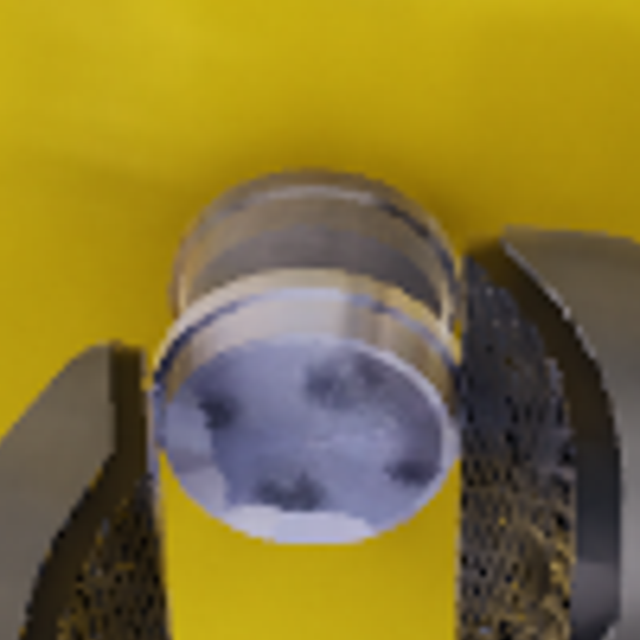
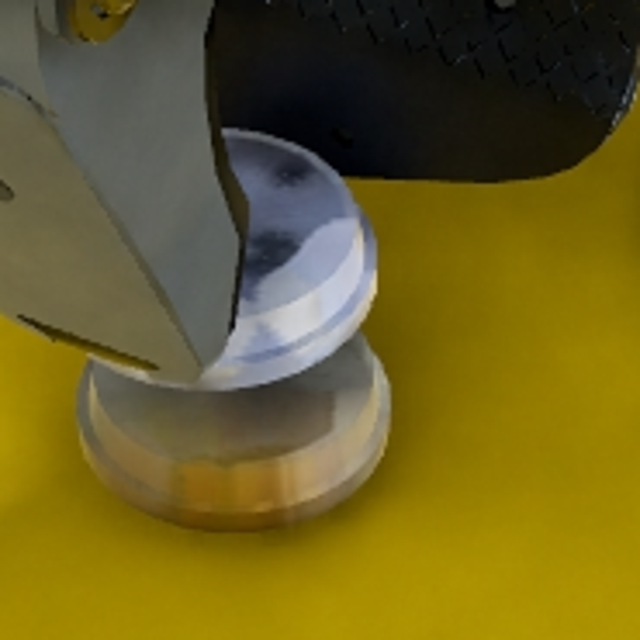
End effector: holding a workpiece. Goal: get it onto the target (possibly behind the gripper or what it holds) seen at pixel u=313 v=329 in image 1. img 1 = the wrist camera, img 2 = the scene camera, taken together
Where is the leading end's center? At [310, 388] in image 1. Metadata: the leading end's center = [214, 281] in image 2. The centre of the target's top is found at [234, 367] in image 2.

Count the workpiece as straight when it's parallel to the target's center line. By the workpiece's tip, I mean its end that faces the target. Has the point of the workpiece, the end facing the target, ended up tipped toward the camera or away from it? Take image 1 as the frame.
Away from it
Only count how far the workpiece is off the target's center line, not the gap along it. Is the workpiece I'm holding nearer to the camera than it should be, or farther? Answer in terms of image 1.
It's nearer than it should be.
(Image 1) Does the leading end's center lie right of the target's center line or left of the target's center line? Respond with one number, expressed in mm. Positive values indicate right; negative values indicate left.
-0.1
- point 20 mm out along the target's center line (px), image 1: [309, 504]
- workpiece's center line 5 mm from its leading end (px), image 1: [309, 431]
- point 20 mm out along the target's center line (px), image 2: [232, 183]
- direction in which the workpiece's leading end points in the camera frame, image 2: [-0.09, 0.70, 0.71]
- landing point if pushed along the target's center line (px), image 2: [216, 361]
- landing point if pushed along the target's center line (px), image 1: [312, 314]
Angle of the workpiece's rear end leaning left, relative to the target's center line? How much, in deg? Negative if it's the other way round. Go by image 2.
2
